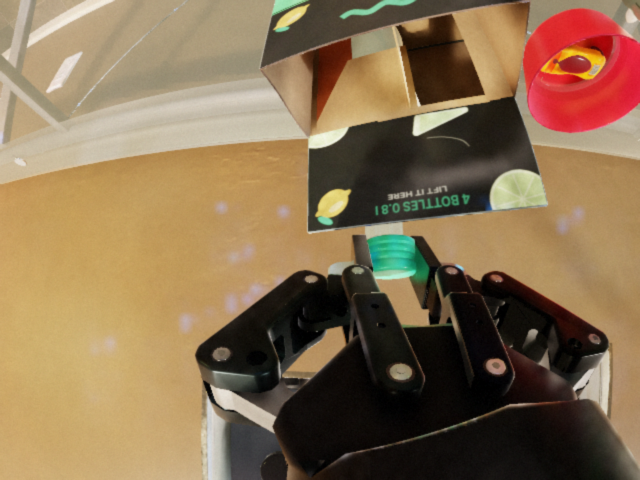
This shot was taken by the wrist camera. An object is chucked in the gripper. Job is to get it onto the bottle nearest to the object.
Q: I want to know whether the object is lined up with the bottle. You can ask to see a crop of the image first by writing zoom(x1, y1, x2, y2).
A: zoom(340, 190, 440, 290)
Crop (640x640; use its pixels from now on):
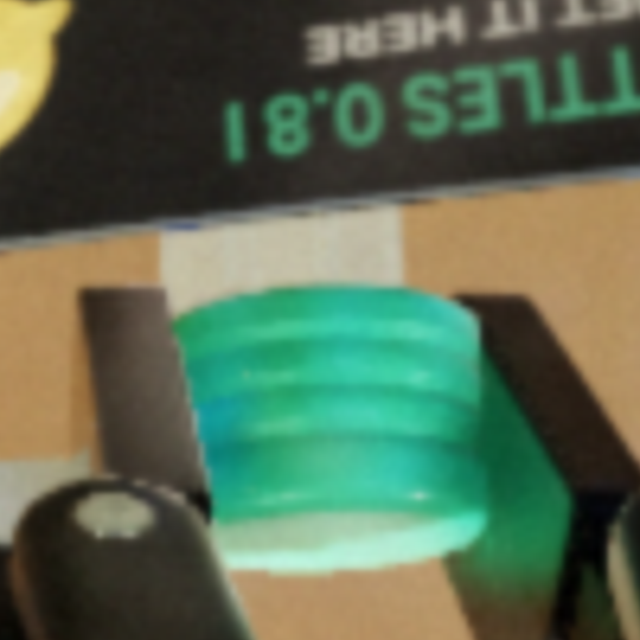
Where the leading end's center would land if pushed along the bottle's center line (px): [316, 302]
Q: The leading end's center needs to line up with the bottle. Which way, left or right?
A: Left
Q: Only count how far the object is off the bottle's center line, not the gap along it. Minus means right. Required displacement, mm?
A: 2 mm
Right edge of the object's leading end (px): [481, 324]
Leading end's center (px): [317, 331]
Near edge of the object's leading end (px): [316, 278]
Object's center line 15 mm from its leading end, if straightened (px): [324, 519]
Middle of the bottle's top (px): [286, 315]
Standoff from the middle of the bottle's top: 2 mm
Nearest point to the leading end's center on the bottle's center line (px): [287, 344]
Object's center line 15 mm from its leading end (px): [325, 518]
